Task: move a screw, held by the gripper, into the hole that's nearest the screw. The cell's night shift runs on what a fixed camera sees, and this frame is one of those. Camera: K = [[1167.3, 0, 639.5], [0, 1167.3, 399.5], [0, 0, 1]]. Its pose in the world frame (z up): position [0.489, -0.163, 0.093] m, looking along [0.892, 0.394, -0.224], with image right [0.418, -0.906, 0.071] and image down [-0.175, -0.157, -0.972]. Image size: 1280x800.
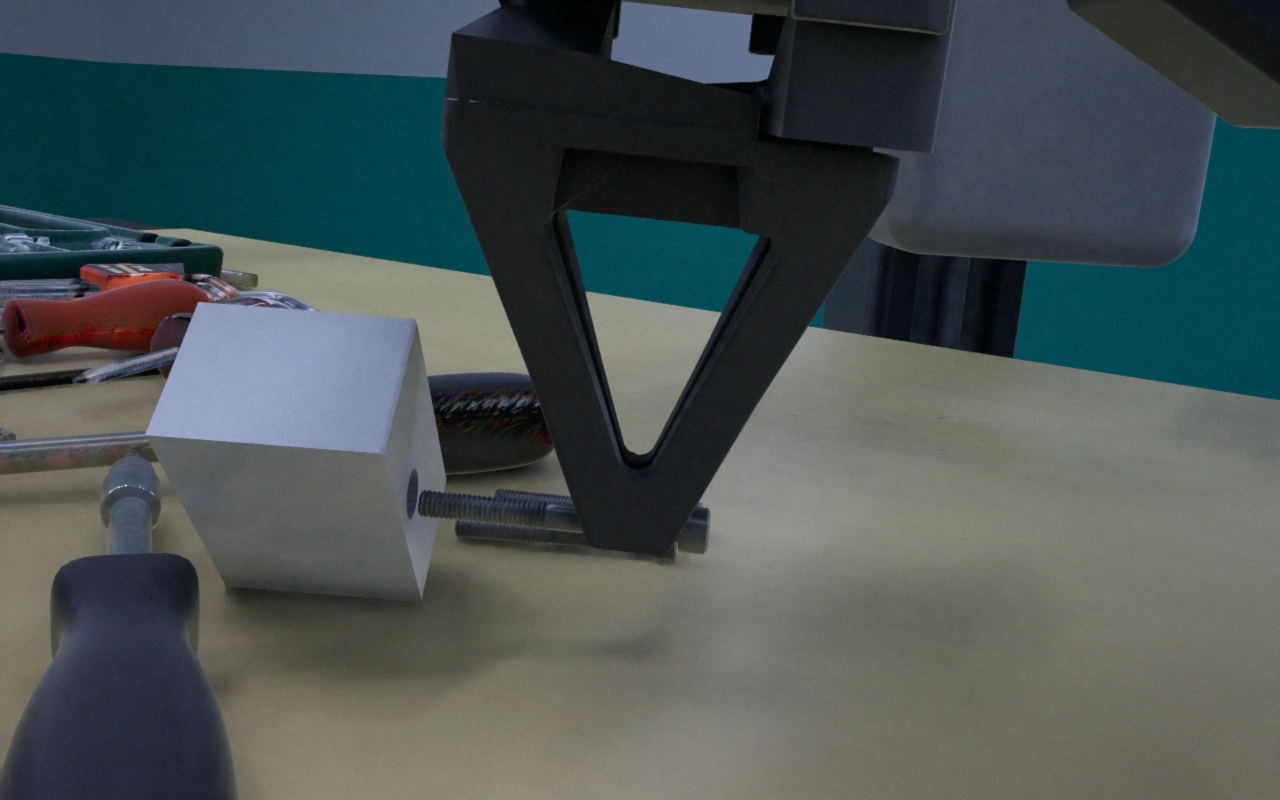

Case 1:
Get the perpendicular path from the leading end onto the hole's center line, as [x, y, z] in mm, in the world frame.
[2.9, 1.2, 0.6]

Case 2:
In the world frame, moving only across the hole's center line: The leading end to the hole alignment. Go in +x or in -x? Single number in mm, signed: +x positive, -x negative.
2.9

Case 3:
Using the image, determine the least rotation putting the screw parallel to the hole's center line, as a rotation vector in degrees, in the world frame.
[-1, 0, 0]

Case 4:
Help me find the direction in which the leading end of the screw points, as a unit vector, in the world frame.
[-0.39, 0.92, 0.02]

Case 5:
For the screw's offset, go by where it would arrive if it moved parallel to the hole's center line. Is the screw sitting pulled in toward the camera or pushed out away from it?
Pulled in toward the camera, 2.8 mm.

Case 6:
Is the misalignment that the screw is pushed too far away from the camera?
No

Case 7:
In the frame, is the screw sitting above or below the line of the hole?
Below

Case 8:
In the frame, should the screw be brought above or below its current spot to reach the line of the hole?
Above

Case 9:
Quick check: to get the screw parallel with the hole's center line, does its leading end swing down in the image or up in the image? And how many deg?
Down, 1 degree

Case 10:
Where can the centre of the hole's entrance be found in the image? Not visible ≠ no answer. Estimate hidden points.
(412, 493)

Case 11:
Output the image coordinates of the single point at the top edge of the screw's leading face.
(422, 489)

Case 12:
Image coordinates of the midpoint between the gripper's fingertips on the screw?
(627, 544)

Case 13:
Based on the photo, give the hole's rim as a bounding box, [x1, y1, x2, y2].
[406, 468, 418, 519]

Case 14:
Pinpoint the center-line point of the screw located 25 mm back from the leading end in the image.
(559, 516)

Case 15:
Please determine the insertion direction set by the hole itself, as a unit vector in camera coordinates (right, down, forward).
[-1.00, -0.08, 0.02]

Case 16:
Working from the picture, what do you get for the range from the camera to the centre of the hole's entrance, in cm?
21.7 cm

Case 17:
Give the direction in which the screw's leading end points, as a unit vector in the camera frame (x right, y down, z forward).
[-1.00, -0.10, 0.01]

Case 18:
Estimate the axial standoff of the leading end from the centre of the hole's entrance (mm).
2.2 mm
